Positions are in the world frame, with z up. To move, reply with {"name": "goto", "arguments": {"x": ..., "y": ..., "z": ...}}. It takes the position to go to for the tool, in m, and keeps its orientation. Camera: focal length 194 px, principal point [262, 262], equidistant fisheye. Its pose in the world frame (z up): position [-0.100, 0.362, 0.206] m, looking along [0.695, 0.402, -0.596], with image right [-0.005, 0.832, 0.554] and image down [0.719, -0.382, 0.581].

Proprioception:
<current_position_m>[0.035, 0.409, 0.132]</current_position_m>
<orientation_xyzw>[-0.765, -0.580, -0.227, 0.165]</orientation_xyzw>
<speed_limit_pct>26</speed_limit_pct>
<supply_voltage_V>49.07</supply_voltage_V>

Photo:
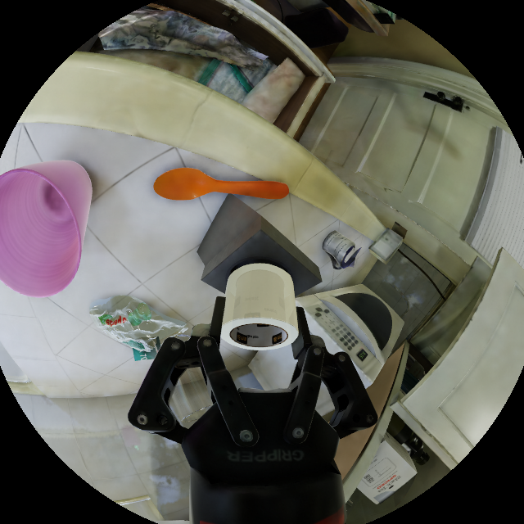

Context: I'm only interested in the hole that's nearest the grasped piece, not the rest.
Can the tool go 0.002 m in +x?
{"name": "goto", "arguments": {"x": 0.037, "y": 0.409, "z": 0.132}}
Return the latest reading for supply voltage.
49.07 V
